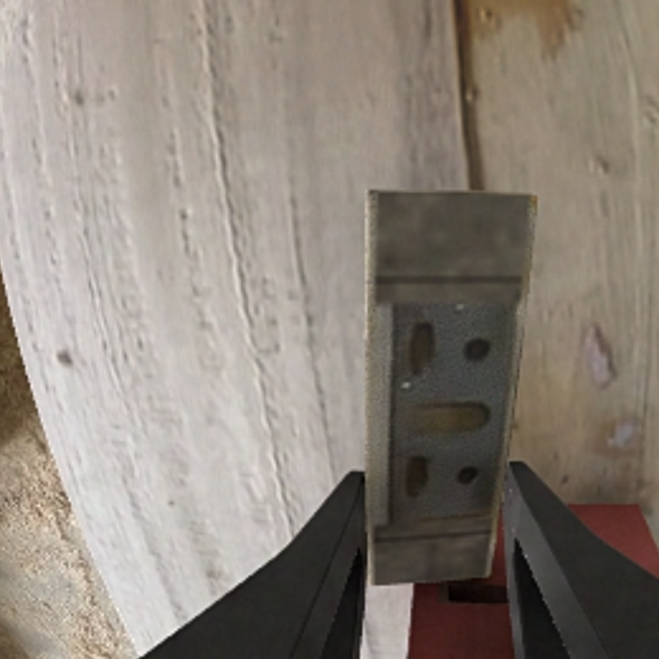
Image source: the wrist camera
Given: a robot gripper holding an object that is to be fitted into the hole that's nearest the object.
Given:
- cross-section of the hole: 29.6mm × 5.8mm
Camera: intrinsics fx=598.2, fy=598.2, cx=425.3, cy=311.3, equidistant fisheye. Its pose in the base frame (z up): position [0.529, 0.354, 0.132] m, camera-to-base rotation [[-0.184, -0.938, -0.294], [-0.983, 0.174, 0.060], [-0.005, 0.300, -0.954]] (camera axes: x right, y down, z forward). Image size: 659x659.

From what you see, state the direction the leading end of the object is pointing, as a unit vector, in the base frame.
[-0.97, 0.23, -0.06]

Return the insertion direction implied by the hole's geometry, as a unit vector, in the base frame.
[-0.97, 0.23, 0.00]

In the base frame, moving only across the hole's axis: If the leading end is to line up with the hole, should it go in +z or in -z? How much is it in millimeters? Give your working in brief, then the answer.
Move right ≈ 19.3 mm, along [-0.23, -0.96, 0.15]
Move away from the camera ≈ -0.8 mm, along [-0.03, -0.14, -0.99]
z: 19.3 × 0.15 + -0.8 × -0.99 = 3.7 mm
So: 3.7 mm +z

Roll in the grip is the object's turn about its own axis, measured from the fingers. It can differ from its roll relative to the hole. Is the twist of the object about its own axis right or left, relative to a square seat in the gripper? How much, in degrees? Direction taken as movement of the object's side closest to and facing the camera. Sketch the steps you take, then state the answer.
Across its leading end, its midline runs from (366, 581) to (489, 571)
Square in the fingers, that would run from (366, 575) to (490, 578)
So it's rolled about 9° right
So: 9° right

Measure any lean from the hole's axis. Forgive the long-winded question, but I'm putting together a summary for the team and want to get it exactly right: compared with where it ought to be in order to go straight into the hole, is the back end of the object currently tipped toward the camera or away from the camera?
Toward

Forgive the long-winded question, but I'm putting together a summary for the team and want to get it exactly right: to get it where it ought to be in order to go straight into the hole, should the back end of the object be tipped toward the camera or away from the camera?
Away

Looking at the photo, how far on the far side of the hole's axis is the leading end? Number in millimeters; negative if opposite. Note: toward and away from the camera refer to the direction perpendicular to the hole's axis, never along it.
0.8

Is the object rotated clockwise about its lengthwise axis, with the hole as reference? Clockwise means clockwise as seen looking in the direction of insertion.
no

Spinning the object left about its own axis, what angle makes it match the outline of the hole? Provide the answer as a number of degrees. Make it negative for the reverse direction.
12
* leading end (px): (428, 577)
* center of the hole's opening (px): (516, 595)
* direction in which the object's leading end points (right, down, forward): [-0.05, 0.93, 0.36]
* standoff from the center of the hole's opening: 1.4 mm
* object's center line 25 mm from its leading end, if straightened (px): (435, 485)
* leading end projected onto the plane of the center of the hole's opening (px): (428, 582)
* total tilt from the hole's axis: 4°
